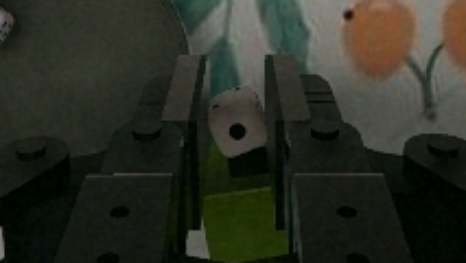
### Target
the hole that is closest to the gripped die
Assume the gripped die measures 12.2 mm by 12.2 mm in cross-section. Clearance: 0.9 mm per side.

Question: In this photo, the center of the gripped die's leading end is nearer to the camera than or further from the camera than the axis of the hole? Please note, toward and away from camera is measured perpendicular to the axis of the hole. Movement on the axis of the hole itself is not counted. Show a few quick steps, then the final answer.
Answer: Leading end at [248, 142], hole at [256, 160]
Gap along the axis ≈ 5.6 mm
Pushed straight in, it lands at [252, 165]
Its miss has a component of 3.9 px nearer to the camera
Scale that way ≈ 1.96 px/mm
Offset = 3.9 / 1.96 = 2.0 mm
Answer: nearer
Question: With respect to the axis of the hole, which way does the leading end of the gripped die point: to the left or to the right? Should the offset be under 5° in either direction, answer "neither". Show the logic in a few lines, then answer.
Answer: Leading end at [248, 142]
10 mm back along its center line: [230, 105]
If it were straight, that would be at [241, 102]
The difference has a component of 11.1 px to the left
At about 4.32 px/mm, that's 11.1 / 4.32 = 2.6 mm
Its rear end leans asin(2.6 / 10) = 15° that way, so its leading end points to the right
Answer: right
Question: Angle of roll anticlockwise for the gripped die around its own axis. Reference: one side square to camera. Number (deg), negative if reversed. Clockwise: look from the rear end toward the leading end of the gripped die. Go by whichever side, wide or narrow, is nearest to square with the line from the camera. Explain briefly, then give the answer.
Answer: Across its leading end, its midline runs from [225, 152] to [270, 133]
Square to the camera, that would run from [226, 153] to [270, 131]
So it's rolled about 11° clockwise
Answer: -11
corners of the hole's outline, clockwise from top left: [227, 151], [283, 143], [288, 170], [227, 179]
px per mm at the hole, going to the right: 4.2
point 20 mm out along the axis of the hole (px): [242, 80]
